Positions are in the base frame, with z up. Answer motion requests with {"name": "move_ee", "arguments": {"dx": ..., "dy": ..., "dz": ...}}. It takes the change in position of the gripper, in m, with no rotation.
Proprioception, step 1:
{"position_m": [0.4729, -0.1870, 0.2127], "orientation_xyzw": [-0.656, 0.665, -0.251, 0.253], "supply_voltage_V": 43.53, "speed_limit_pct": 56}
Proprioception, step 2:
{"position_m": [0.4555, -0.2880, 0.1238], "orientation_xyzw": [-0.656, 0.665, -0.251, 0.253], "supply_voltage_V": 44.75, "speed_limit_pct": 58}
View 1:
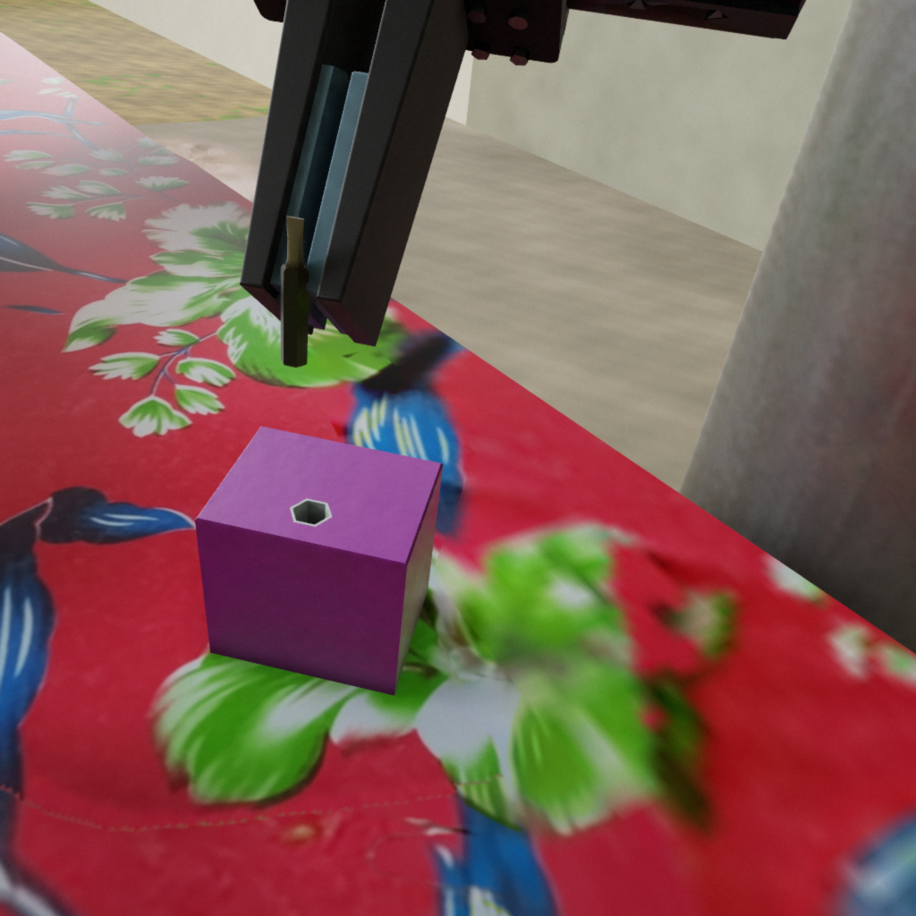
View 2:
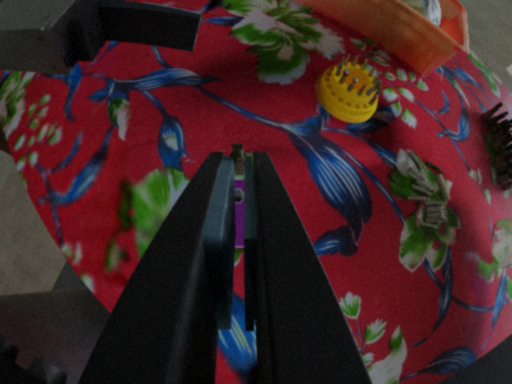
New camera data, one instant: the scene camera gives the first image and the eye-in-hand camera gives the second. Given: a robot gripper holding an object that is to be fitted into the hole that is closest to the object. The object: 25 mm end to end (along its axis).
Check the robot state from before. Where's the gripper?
[0.4555, -0.2880, 0.1238]

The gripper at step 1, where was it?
[0.4729, -0.1870, 0.2127]

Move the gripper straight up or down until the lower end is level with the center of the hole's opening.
{"name": "move_ee", "arguments": {"dx": 0.0000, "dy": 0.0000, "dz": -0.0340}}
